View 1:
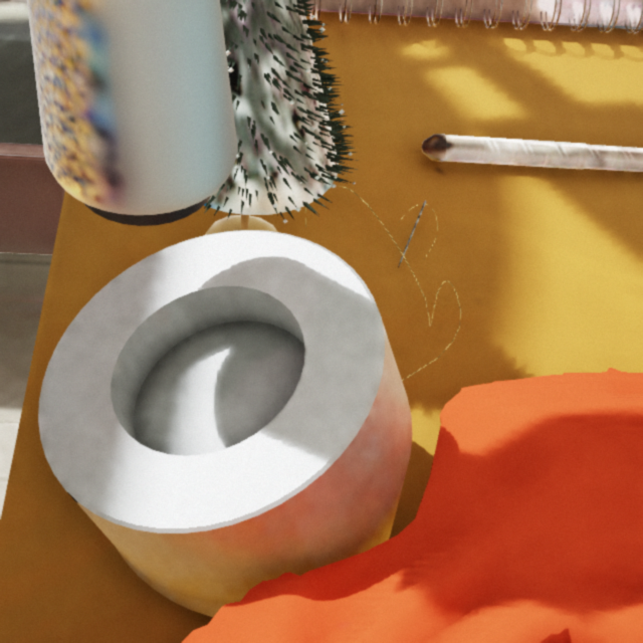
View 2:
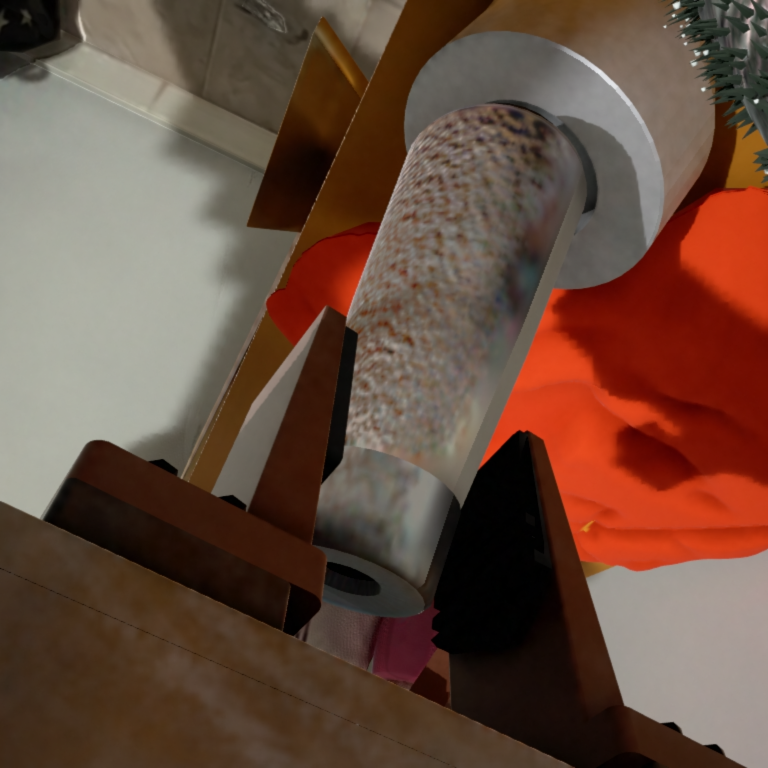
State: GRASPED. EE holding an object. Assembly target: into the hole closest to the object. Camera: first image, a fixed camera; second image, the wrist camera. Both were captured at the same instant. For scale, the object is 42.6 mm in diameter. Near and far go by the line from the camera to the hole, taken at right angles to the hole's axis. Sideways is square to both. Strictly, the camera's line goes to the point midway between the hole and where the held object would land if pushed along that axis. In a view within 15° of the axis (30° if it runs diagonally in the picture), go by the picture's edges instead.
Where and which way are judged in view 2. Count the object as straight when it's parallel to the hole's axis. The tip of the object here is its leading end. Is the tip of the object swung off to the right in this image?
No.
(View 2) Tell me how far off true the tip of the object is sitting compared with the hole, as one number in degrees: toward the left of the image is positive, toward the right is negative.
15°
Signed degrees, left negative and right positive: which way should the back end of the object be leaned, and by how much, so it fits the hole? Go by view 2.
-15°
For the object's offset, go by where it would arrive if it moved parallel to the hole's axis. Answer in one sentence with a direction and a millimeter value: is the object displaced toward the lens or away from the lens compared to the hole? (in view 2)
It is displaced 30.9 mm toward the lens.
